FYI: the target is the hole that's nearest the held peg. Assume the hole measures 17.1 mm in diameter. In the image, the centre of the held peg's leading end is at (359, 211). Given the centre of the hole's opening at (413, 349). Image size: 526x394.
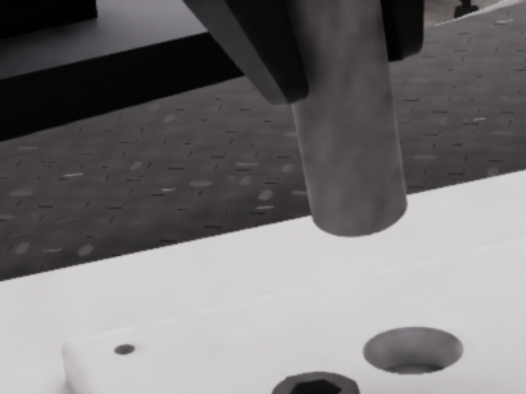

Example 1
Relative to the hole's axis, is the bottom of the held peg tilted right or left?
right
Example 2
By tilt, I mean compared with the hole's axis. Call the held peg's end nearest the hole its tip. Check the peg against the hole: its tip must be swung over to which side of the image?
Left
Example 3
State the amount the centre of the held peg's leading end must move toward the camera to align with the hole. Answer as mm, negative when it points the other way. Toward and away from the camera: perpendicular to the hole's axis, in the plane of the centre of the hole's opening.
+2
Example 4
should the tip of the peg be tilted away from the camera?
no
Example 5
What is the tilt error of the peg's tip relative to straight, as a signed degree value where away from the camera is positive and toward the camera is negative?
+9°
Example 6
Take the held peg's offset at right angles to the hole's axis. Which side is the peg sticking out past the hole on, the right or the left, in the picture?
left
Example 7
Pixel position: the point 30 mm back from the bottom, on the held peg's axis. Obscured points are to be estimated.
(334, 51)
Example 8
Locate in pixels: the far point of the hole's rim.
(411, 326)
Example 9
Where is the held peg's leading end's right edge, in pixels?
(407, 205)
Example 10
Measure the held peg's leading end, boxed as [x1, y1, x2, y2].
[312, 185, 407, 238]
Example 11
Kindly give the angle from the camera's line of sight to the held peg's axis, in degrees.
57 degrees
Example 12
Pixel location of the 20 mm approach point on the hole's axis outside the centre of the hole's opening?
(410, 244)
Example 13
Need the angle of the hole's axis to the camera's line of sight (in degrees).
62 degrees
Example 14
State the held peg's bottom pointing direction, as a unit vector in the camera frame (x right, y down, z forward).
[0.18, 0.77, 0.61]
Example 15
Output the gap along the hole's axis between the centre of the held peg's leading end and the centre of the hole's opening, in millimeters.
25 mm
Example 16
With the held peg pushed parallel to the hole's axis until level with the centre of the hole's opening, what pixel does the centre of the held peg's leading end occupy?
(365, 345)
